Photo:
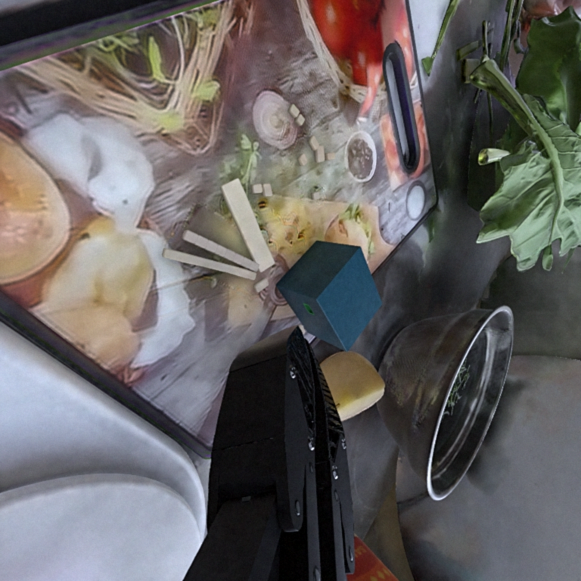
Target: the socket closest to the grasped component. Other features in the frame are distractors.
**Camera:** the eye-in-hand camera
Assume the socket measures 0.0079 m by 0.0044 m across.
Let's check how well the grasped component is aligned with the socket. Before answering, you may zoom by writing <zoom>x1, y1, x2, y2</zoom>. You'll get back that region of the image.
<zoom>260, 260, 360, 360</zoom>
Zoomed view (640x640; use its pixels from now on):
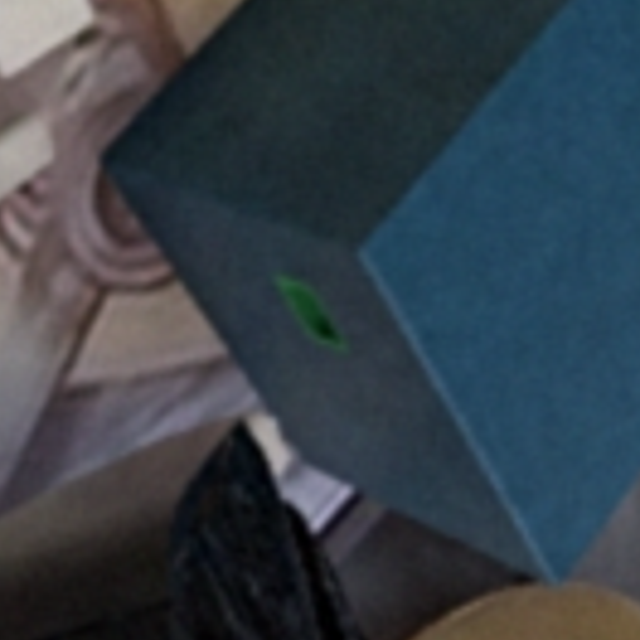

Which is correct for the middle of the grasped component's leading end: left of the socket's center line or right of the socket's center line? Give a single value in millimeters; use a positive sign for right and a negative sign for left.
3.9

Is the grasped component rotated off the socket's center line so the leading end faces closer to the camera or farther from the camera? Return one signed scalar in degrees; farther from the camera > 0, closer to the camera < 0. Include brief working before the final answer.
If it were straight, the grasped component would be seen about 75° from end-on
It's seen about 67° from end-on
Its back end leans 75 - 67 = 8° closer to the camera, so its leading end points farther from the camera
Answer: 8

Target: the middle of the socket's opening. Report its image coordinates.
[311, 313]

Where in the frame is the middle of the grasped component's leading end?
[268, 430]

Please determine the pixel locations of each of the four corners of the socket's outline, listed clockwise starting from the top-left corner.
[278, 280], [310, 292], [343, 346], [311, 333]

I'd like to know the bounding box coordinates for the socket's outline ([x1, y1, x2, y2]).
[278, 280, 343, 346]

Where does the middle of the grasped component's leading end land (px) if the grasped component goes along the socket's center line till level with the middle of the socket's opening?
[338, 345]

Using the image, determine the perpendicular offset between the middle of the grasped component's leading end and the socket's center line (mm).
4.4 mm
